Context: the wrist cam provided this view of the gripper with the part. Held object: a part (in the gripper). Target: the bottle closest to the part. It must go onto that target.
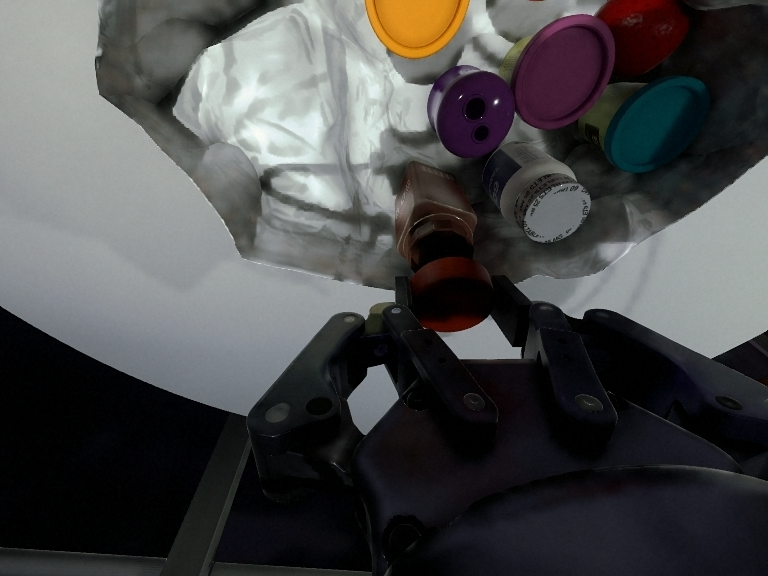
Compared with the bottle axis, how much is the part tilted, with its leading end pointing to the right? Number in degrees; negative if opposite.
2

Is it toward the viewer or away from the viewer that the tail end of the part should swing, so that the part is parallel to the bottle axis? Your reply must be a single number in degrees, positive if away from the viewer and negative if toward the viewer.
-5

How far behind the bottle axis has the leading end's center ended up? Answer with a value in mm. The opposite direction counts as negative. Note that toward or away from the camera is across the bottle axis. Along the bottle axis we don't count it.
8

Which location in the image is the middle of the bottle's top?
(440, 257)

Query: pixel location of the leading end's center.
(448, 288)

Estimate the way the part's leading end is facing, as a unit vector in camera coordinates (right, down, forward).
[0.01, -0.69, 0.72]

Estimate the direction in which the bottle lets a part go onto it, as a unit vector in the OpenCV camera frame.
[0.01, -0.62, 0.78]

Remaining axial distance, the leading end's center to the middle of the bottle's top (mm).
19 mm

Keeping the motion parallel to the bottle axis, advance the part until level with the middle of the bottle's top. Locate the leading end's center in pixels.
(443, 267)

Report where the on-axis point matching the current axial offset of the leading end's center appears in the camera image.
(445, 277)
